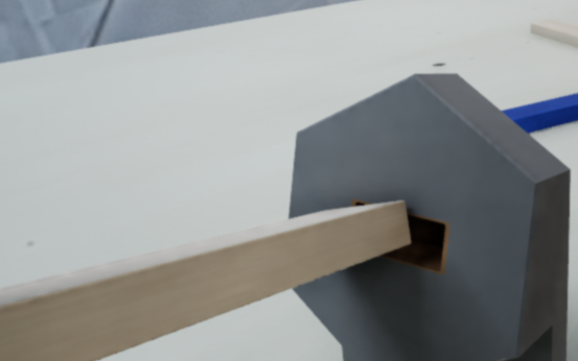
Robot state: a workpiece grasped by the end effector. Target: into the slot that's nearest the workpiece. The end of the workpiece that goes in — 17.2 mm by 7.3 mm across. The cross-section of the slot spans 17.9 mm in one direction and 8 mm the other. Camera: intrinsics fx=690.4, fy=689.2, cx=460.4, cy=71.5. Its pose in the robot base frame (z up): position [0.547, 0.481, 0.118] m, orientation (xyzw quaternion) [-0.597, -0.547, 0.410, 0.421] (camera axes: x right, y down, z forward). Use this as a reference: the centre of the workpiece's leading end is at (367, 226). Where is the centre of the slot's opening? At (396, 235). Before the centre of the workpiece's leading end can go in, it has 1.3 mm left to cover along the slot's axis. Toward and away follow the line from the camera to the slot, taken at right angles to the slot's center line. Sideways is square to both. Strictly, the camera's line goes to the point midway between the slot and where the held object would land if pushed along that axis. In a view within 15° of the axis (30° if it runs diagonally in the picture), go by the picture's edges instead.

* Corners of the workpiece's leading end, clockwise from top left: (324, 210), (406, 199), (412, 243), (330, 251)
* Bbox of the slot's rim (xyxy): [351, 201, 445, 271]
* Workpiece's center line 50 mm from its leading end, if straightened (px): (95, 321)

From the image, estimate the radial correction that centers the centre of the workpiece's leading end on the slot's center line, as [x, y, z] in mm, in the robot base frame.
[2.9, 4.3, -0.7]
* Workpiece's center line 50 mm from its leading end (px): (93, 308)

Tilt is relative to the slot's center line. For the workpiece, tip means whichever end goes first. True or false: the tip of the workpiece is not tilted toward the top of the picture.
True
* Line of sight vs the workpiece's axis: 37°
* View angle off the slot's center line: 35°
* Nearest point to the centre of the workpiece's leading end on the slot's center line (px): (392, 237)
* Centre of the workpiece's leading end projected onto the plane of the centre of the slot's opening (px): (371, 224)

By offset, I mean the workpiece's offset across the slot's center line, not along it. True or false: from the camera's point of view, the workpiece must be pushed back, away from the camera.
False

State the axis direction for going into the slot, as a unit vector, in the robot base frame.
[-0.82, 0.50, -0.29]

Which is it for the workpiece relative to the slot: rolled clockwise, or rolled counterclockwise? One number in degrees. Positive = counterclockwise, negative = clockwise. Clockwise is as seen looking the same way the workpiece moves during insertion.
18

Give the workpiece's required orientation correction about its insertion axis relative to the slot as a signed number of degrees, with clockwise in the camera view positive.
18°
